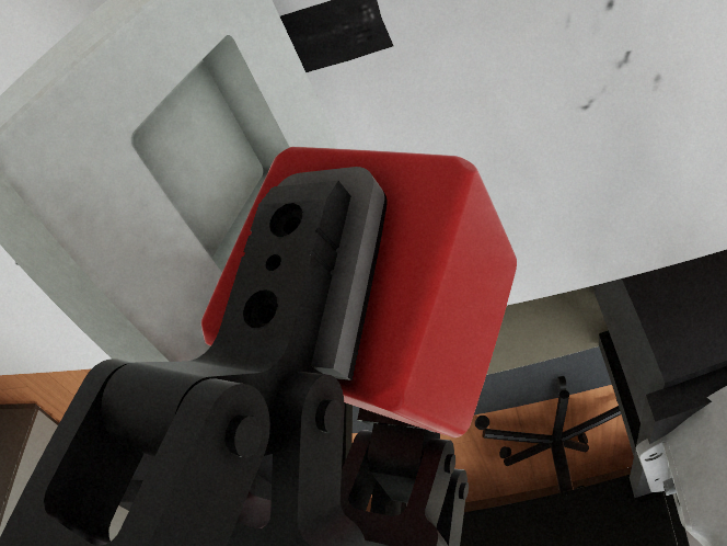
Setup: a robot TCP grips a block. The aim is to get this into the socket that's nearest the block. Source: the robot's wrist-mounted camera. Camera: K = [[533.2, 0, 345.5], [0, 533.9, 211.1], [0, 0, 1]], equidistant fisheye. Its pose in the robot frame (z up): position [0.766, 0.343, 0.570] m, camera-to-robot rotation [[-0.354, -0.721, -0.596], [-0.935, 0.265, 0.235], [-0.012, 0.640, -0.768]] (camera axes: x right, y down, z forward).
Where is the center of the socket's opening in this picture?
(229, 155)
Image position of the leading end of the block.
(292, 277)
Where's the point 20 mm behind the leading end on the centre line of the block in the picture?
(360, 293)
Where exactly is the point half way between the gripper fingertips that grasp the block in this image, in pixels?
(383, 263)
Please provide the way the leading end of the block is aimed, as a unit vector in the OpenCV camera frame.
[-0.83, -0.11, 0.55]
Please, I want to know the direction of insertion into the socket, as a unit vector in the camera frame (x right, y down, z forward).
[-0.88, 0.05, 0.46]
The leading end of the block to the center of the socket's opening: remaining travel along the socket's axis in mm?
23.1 mm
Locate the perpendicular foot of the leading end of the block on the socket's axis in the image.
(298, 145)
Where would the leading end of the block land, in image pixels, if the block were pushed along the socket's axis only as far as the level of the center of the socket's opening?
(221, 275)
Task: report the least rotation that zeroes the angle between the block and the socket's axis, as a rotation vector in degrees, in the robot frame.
[11, 1, 2]
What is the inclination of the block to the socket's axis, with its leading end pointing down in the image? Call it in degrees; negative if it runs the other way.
-9
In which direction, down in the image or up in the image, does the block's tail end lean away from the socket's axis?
Down
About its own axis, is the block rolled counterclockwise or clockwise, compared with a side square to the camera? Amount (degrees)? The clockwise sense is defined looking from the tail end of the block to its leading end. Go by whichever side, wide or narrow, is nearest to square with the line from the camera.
15° clockwise
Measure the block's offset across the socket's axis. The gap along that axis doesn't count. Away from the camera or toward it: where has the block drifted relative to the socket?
Toward it
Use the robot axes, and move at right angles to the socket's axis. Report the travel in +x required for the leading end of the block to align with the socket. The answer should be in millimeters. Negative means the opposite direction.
20.3
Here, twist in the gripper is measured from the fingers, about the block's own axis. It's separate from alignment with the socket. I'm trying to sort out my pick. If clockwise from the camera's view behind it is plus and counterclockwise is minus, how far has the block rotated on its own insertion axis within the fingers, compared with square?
-2°
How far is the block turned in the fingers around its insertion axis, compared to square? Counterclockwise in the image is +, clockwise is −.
2°
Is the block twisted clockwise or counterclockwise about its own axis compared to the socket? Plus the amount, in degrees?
17° counterclockwise
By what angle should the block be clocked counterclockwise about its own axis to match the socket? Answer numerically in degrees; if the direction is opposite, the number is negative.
-17
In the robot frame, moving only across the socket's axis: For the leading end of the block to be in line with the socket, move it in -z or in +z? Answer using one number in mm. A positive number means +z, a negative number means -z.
-25.5
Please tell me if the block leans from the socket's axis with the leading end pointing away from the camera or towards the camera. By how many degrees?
6° away
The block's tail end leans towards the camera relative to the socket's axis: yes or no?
Yes
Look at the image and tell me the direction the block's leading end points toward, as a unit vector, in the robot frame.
[0.04, 0.87, -0.48]
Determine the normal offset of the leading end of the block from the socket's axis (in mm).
33.7
